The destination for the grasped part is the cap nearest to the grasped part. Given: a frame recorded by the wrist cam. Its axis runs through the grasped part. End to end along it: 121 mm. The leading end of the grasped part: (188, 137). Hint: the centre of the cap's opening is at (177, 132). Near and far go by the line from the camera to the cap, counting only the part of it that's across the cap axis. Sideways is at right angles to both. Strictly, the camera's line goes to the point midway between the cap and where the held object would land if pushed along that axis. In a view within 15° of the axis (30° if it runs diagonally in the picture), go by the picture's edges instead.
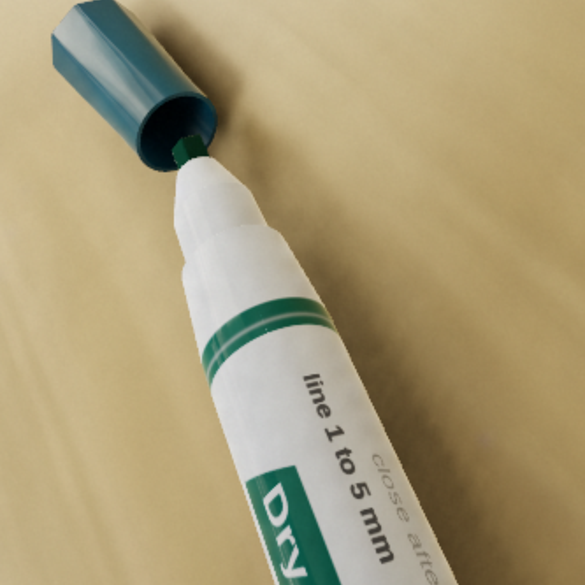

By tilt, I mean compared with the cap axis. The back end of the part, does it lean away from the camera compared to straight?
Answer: Yes
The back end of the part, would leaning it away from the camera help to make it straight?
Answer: No
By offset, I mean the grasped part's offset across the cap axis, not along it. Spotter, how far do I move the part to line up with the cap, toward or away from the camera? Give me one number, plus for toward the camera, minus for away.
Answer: -2.4 mm
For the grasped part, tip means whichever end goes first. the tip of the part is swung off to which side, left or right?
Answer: right
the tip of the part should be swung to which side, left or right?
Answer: left
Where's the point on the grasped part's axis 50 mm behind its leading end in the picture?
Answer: (306, 426)
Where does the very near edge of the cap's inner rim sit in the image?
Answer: (156, 109)
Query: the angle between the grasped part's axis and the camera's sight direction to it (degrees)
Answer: 48.9°
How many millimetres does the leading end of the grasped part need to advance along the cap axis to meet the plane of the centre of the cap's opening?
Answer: 5.3 mm
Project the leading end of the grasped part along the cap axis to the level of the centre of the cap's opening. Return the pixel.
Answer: (173, 120)
